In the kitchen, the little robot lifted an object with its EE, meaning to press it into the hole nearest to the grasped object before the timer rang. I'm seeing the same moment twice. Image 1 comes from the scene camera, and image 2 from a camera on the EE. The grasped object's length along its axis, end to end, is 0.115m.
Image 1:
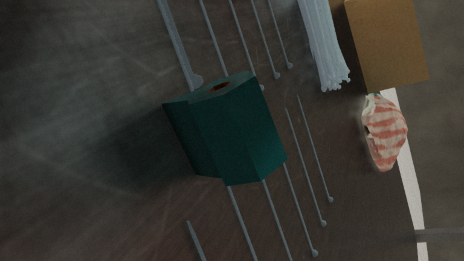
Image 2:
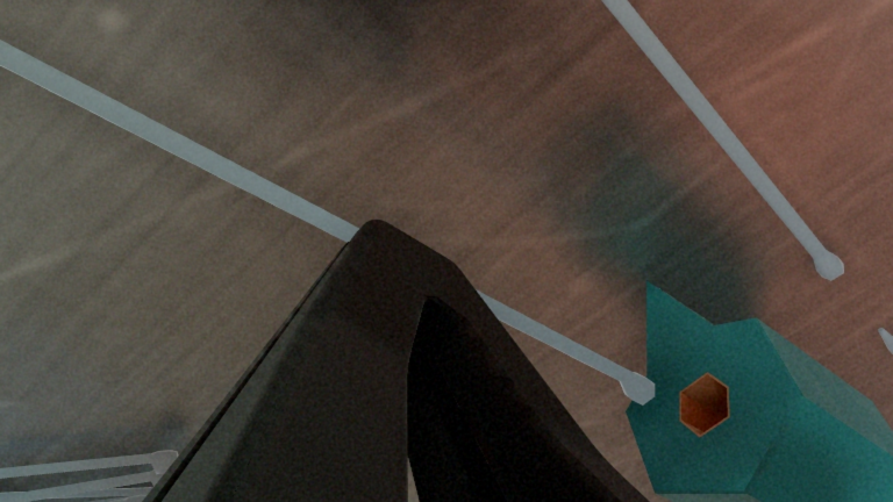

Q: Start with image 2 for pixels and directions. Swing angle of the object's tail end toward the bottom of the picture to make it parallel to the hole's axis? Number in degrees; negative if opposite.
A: -2

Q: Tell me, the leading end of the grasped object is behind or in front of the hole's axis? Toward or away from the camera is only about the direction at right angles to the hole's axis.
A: Behind

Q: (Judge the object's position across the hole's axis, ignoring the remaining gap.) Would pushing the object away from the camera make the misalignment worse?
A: Yes

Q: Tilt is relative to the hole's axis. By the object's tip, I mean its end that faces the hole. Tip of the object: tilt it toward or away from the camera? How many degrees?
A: Toward, 4°
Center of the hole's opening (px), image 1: [219, 86]
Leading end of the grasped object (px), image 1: [199, 87]
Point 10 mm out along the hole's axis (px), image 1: [209, 63]
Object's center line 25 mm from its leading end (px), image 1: [175, 23]
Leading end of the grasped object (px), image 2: [649, 393]
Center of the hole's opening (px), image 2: [703, 404]
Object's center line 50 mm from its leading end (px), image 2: [417, 275]
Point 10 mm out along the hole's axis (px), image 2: [664, 380]
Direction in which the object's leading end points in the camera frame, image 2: [0.75, 0.41, 0.52]
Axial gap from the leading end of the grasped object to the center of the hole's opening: 3.6 mm
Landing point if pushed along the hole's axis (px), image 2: [662, 401]
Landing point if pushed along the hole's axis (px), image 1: [202, 95]

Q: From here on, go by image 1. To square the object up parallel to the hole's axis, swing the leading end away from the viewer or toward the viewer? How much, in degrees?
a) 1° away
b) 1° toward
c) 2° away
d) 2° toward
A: d

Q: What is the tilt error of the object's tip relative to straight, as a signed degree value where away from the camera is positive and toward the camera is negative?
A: +2°
